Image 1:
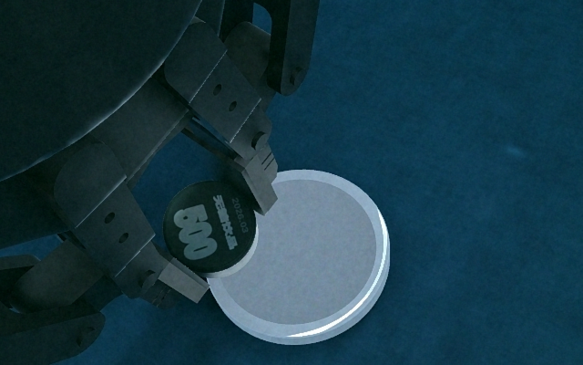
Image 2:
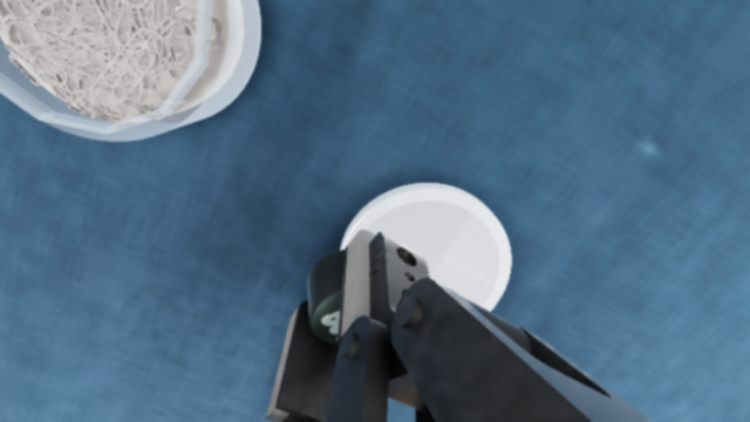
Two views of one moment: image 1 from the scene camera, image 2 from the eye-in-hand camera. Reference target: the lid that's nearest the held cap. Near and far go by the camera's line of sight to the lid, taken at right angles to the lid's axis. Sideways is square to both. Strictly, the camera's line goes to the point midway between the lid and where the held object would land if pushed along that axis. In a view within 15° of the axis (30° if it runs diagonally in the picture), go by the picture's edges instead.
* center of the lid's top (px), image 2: (425,271)
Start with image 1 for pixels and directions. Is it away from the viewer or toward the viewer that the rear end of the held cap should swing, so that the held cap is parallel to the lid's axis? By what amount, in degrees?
away, 20°
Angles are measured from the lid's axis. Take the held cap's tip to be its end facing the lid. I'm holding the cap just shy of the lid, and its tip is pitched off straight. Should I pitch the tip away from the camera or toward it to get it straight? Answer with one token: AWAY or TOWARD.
TOWARD
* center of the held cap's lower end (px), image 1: (214,234)
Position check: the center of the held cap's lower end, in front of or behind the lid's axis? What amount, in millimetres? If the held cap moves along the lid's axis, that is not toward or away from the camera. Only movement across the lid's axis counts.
behind, 11.8 mm
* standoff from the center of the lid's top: 5.9 mm
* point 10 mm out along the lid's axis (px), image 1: (291,232)
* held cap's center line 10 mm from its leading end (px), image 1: (211,228)
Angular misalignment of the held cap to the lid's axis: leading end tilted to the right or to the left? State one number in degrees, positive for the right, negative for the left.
-1
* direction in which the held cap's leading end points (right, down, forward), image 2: [-0.19, -0.60, 0.78]
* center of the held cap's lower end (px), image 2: (350,279)
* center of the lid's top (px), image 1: (295,246)
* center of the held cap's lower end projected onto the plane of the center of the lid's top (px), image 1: (218,242)
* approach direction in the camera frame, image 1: [0.13, 0.53, 0.83]
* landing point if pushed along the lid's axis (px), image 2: (351,270)
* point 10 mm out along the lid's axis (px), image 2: (429,287)
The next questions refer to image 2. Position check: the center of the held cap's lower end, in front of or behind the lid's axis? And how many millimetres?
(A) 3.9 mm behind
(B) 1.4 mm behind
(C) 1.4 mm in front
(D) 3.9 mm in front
D
